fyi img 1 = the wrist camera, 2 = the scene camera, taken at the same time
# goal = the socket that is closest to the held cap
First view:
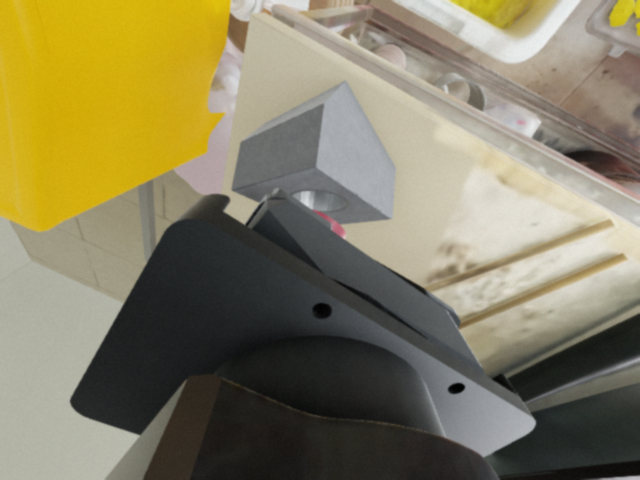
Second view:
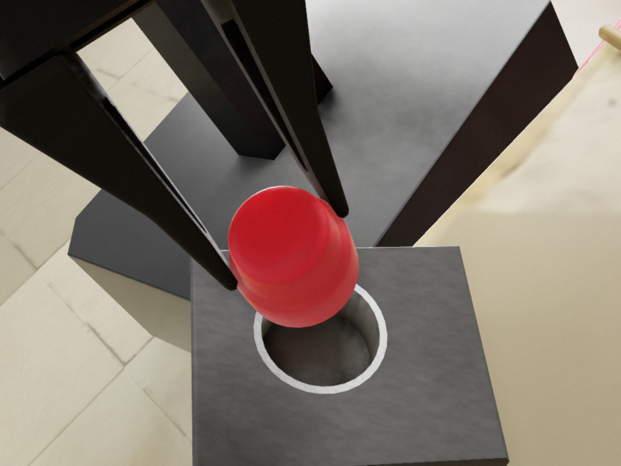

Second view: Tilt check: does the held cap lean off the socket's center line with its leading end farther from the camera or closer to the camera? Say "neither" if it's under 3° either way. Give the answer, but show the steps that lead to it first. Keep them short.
Leading end at [300, 269]
30 mm back along its center line: [277, 230]
If it were straight, that would be at [310, 203]
The difference has a component of 27.4 px closer to the camera
At about 3.15 px/mm, that's 27.4 / 3.15 = 8.7 mm
Its back end leans asin(8.7 / 30) = 17° that way, so its leading end points farther from the camera
Final answer: Farther

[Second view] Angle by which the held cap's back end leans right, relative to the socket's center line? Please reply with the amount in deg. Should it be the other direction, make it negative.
-13

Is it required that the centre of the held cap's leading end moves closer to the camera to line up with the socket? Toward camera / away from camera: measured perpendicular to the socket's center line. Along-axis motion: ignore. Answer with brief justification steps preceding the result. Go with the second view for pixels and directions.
The second view: leading end at [300, 269], socket at [320, 330]
The first view: leading end at [320, 223], socket at [318, 202]
Let g be the gap along the axis, d the offset away from the second view's camera, and s the offset to the right in the second view
s ≈ -9.0 mm
In the second view it looks 15.5 mm out along the axis: 0.51 g + 0.86 d + 0.03 s = 15.5
In the first view it looks 12.4 mm out along the axis: 0.94 g - 0.16 d + 0.31 s = 12.4
Solving: g = 17.5 mm, d = 8.0 mm
Final answer: Yes

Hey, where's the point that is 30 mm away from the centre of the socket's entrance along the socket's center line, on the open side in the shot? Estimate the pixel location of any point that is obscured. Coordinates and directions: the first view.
[312, 247]

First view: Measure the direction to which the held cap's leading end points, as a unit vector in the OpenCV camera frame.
[0.46, -0.84, 0.28]

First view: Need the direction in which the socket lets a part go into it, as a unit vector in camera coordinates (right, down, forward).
[0.12, -0.97, 0.22]

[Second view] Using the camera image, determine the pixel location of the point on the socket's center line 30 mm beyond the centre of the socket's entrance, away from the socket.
[332, 273]

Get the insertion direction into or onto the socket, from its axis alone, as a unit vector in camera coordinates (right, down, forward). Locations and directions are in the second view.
[-0.10, 0.59, 0.80]

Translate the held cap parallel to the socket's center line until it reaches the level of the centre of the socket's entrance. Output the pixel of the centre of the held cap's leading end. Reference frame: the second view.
[295, 301]

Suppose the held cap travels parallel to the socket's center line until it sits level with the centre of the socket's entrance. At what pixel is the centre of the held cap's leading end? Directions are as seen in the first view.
[323, 195]
